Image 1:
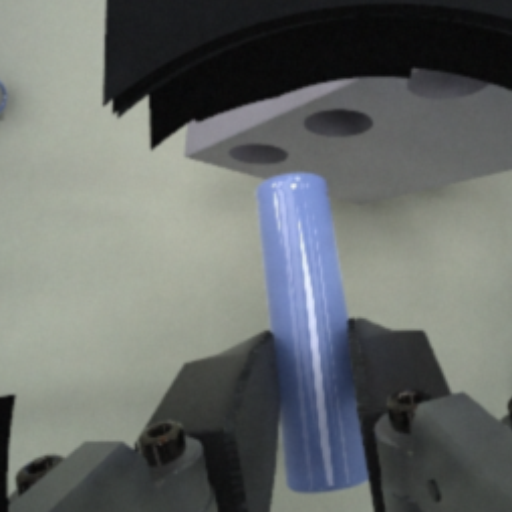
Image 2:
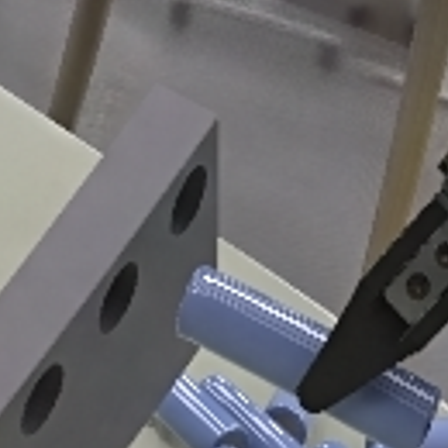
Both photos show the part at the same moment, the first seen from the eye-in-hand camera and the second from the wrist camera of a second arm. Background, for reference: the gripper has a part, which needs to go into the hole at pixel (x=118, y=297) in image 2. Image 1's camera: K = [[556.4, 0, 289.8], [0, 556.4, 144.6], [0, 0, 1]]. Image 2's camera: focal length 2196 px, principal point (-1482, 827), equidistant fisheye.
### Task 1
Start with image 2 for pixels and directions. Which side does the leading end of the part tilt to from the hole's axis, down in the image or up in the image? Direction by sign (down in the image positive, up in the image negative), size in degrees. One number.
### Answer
4
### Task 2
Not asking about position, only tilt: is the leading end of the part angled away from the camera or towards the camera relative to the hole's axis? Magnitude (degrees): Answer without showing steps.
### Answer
Towards, 8 degrees
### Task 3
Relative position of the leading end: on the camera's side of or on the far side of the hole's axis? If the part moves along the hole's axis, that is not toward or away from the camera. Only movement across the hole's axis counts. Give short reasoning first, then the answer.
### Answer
Image 2: leading end at (188, 298), hole at (118, 297)
Image 1: leading end at (290, 184), hole at (338, 123)
Let g be the gap along the axis, d the offset away from image 2's camera, and s the offset downward in image 2
s ≈ -8.5 mm
In image 2 it looks 15.3 mm out along the axis: 0.95 g + 0.33 d = 15.3
In image 1 it looks -11.9 mm across the axis (right is positive): 0.97 d - 0.24 s = -11.9
Solving: g = 21.1 mm, d = -14.4 mm
Answer: Camera's side
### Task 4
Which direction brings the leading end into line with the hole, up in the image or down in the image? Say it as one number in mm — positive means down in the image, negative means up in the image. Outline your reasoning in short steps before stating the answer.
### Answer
Leading end at (188, 298), hole at (118, 297)
Gap along the axis ≈ 21.1 mm
Pushed straight in, it lands at (116, 256)
Its miss has a component of 34.7 px up in the image
Scale that way ≈ 4.08 px/mm
Offset = 34.7 / 4.08 = 8.5 mm
Answer: 8.5
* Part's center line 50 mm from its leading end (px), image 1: (319, 403)
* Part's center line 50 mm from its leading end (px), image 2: (373, 396)
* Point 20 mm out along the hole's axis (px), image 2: (185, 337)
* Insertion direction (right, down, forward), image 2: [-0.45, -0.56, 0.69]
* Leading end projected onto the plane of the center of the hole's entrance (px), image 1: (292, 106)
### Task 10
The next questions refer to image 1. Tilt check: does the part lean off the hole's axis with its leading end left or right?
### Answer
Left
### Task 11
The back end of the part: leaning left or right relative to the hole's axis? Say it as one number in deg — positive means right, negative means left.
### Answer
9
